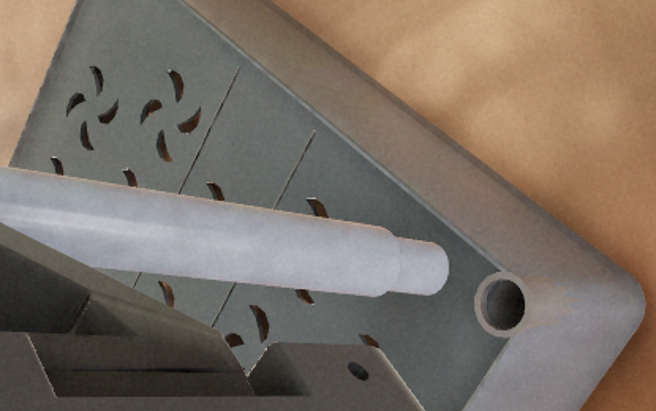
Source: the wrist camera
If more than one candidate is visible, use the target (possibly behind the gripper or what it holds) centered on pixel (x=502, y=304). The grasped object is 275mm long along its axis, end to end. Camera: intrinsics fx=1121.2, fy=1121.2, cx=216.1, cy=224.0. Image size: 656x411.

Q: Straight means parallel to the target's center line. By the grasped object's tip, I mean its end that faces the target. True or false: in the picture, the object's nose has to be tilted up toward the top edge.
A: True
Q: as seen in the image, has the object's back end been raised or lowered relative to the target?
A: it's been raised.
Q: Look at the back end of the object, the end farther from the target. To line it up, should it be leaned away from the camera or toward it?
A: Toward it
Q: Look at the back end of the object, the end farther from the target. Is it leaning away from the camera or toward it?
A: Away
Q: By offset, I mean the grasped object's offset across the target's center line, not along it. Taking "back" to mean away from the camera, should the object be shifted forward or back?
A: forward
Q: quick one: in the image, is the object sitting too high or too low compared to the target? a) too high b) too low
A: a
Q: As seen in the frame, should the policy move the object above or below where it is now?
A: Below
